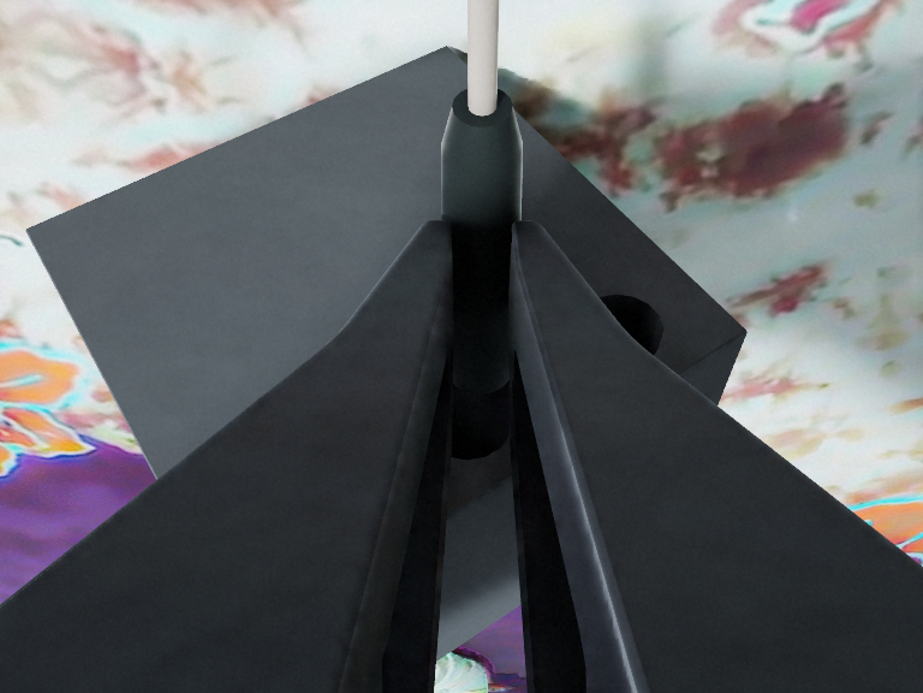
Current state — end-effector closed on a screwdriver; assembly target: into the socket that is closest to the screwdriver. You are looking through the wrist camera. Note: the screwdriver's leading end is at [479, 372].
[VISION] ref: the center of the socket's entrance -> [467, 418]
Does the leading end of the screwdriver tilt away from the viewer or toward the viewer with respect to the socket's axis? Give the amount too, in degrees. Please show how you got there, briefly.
If it were straight, the screwdriver would be seen about 33° from end-on
It's seen about 32° from end-on
Its tail end leans 33 - 32 = 1° toward the viewer, so its leading end points away from the viewer
=> 1° away

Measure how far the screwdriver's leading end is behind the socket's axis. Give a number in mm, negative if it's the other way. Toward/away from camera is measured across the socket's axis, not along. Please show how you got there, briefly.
Leading end at [479, 372], socket at [467, 418]
Gap along the axis ≈ 2.2 mm
Pushed straight in, it lands at [479, 381]
Its miss has a component of 37.3 px away from the viewer
Scale that way ≈ 6.0 px/mm
Offset = 37.3 / 6.0 = 6.2 mm
=> 6.2

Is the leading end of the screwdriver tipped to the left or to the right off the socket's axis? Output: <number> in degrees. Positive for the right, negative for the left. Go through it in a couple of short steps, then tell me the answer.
Leading end at [479, 372]
50 mm back along its center line: [482, 98]
If it were straight, that would be at [478, 92]
The difference has a component of 3.9 px to the right
At about 10.26 px/mm, that's 3.9 / 10.26 = 0.4 mm
Its tail end leans asin(0.4 / 50) = 0° that way
=> 0

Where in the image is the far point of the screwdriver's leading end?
[479, 347]

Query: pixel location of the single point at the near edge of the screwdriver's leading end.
[480, 399]

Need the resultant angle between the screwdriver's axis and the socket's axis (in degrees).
1
